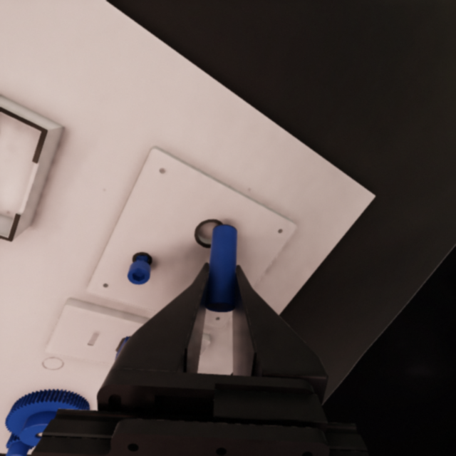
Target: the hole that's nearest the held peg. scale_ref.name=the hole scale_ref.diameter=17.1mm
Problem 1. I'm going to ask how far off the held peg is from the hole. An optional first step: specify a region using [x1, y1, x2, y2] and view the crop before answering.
[150, 170, 290, 310]
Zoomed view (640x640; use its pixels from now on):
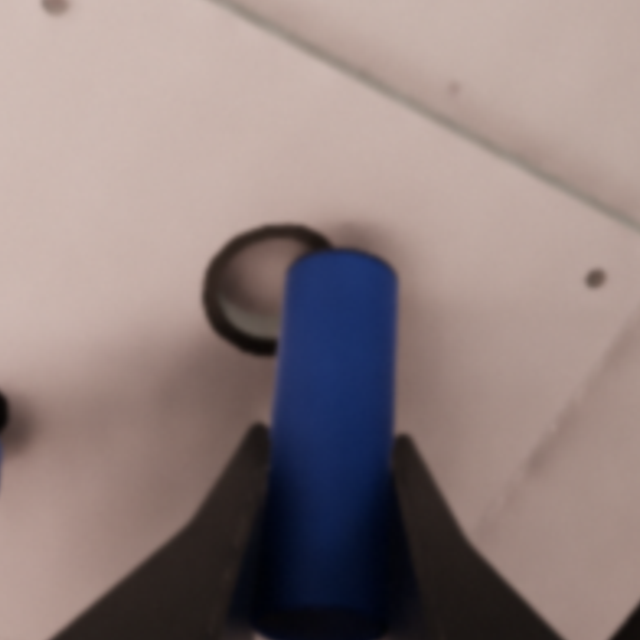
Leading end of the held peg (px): (342, 278)
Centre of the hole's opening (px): (276, 290)
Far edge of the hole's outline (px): (292, 338)
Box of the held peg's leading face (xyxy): [285, 244, 398, 309]
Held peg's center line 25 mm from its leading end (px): (332, 437)
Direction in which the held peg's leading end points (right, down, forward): [0.04, -0.82, 0.58]
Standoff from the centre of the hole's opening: 7.1 mm
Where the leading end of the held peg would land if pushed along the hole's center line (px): (333, 256)
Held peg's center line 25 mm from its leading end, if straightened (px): (378, 370)

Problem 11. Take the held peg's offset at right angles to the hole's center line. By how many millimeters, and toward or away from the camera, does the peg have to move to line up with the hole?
2.4 mm away from the camera.

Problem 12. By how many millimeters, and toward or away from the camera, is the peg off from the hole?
2.4 mm toward the camera.

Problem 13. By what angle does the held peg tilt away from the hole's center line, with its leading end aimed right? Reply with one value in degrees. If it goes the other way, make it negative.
19

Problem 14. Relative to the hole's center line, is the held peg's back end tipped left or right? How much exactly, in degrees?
19 degrees left

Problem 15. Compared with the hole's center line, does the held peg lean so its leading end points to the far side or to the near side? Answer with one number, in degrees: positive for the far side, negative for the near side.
-25
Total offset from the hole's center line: 9.9 mm
